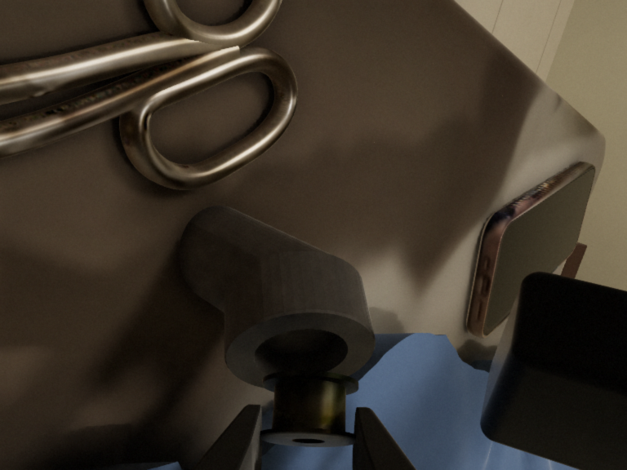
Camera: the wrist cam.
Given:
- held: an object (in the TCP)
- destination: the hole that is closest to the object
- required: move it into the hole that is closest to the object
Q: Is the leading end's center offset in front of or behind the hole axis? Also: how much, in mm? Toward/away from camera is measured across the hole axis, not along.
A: In front, 7.5 mm
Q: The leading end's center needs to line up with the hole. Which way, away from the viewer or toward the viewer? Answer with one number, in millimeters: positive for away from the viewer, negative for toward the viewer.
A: 7.5
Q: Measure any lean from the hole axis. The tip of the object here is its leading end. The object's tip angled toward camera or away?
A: toward
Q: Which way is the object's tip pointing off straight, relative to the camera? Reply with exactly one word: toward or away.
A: toward
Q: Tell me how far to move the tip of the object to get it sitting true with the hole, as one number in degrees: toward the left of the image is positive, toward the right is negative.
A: 8.9°
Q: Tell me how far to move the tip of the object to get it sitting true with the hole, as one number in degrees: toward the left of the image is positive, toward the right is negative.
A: 8.9°
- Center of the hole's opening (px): x=301, y=355
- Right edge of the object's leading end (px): x=358, y=384
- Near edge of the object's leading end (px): x=307, y=370
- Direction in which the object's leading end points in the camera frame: [0.04, -0.88, 0.47]
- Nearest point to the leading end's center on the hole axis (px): x=305, y=399
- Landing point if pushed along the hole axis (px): x=305, y=337
